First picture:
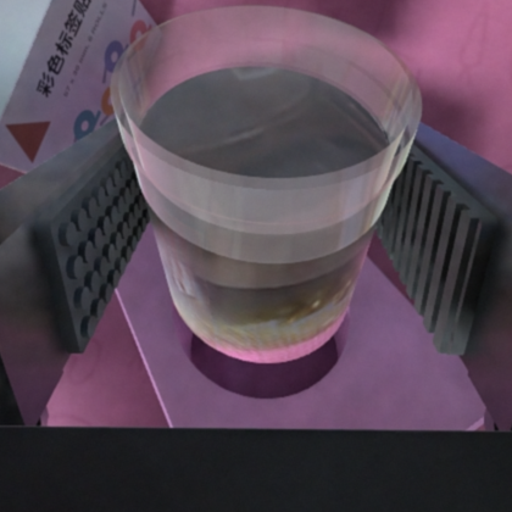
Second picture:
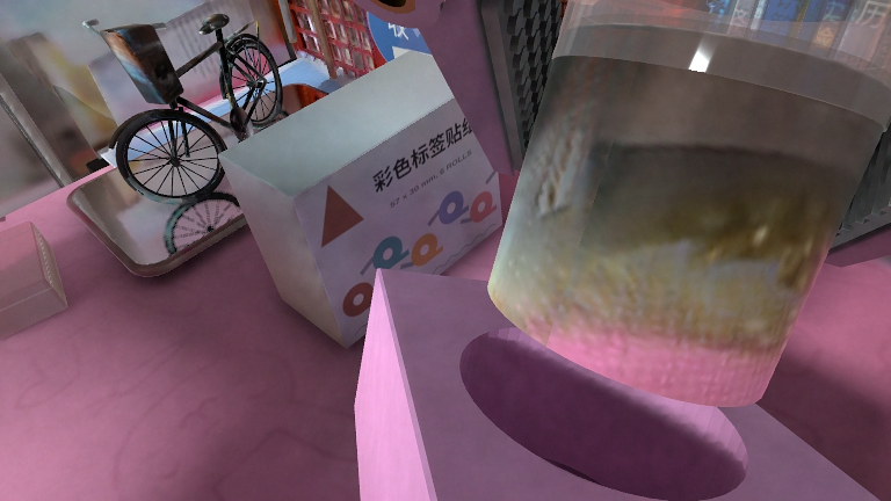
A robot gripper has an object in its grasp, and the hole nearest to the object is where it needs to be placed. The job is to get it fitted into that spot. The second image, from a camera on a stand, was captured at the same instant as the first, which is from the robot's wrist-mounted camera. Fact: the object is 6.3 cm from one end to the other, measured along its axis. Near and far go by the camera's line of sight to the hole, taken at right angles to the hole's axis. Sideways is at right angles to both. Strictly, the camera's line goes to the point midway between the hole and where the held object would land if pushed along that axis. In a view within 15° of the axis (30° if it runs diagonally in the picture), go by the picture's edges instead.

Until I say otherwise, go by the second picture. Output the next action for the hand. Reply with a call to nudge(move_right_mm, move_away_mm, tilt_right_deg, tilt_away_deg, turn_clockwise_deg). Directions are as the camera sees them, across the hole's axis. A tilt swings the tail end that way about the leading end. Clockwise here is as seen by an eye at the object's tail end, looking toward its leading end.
nudge(-0.1, -2.7, -3, -1, 0)
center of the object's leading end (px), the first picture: (257,270)
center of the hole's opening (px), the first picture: (258,300)
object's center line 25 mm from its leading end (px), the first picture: (258,213)
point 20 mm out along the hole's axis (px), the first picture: (255,265)
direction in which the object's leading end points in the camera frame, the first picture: [0.01, 0.66, 0.75]
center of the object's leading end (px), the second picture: (614,327)
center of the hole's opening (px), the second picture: (594,392)
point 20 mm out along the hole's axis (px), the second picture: (622,296)
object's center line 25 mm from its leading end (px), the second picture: (659,201)
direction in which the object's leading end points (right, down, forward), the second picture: [-0.24, 0.93, 0.26]
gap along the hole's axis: 13.0 mm
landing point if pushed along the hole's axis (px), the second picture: (596,387)
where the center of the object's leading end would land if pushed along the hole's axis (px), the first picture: (259,292)
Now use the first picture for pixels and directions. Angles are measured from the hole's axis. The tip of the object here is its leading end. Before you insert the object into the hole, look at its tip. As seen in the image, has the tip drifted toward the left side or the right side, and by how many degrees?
The left side, 3 degrees
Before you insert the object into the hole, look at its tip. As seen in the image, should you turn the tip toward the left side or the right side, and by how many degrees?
The right side, 3 degrees
